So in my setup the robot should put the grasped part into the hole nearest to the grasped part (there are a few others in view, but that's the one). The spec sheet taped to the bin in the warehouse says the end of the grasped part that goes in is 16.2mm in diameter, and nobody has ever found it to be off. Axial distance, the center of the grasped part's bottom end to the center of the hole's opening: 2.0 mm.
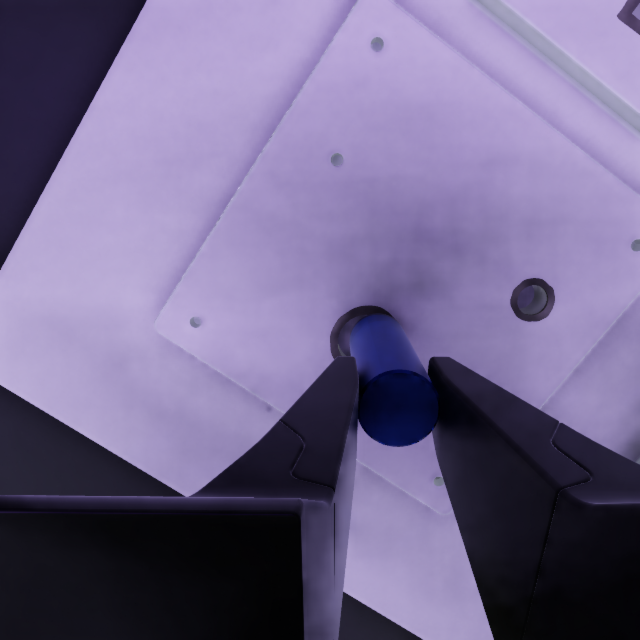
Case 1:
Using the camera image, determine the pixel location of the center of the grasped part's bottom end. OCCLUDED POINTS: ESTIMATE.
(377, 340)
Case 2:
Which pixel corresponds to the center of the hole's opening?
(366, 342)
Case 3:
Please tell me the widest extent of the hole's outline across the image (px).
58
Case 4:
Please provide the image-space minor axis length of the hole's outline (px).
55
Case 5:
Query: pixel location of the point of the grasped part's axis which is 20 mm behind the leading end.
(383, 361)
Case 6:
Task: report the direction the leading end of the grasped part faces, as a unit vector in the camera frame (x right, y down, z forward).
[0.03, -0.23, 0.97]
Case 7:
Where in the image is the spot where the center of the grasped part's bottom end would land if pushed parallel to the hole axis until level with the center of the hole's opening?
(376, 338)
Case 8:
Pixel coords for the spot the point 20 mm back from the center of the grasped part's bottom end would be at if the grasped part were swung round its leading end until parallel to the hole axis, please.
(385, 361)
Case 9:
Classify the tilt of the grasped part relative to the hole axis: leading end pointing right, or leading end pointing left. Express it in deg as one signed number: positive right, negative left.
1
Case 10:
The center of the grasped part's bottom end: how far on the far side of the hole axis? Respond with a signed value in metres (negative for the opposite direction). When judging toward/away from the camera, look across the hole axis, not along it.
-0.0004
